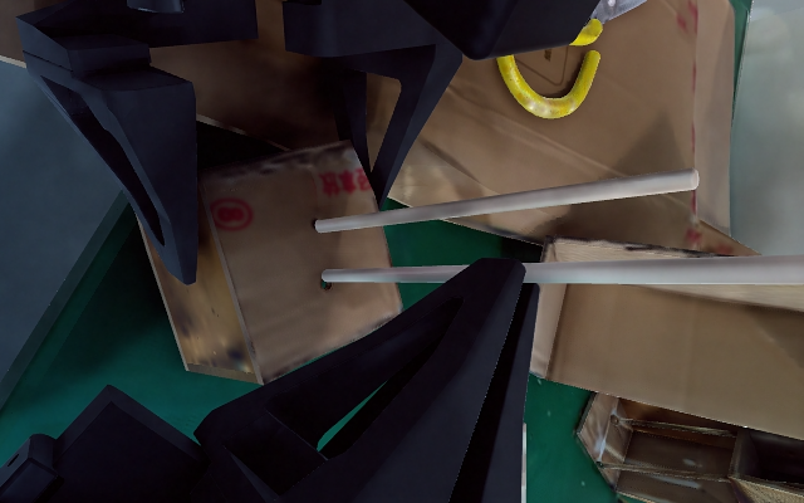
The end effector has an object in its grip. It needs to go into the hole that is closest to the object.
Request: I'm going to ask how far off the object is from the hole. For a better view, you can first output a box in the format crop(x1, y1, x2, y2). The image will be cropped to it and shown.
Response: crop(280, 210, 410, 340)
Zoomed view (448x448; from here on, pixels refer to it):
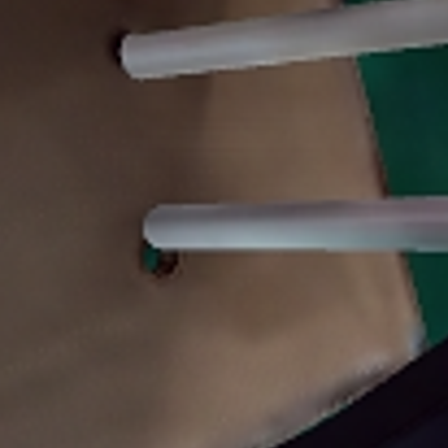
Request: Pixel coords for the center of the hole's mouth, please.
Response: (161, 256)
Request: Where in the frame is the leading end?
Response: (159, 227)
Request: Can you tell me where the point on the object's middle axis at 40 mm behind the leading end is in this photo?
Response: (352, 224)
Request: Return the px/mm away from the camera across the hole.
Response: 7.5
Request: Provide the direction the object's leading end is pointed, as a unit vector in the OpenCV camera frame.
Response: [-0.57, 0.04, 0.82]
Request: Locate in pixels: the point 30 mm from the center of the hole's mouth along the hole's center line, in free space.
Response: (330, 257)
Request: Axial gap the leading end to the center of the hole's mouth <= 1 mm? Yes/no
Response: Yes
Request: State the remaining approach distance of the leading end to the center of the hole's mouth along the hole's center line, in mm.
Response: 0.8 mm
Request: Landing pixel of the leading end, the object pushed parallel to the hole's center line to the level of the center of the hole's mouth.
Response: (155, 227)
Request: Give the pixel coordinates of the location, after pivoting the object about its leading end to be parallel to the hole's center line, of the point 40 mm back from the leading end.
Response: (394, 224)
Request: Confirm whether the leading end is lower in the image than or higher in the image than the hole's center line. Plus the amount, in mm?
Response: Higher, 3.3 mm
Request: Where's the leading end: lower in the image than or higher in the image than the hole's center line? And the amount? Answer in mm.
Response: Higher, 3.3 mm
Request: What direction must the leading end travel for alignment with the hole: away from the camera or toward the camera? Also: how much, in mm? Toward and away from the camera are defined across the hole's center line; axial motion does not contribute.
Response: Away, 0.8 mm
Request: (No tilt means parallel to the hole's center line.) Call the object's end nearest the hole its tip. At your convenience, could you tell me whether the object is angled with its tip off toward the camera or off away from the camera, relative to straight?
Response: Away
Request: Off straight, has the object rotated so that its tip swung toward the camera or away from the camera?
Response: Away from the camera
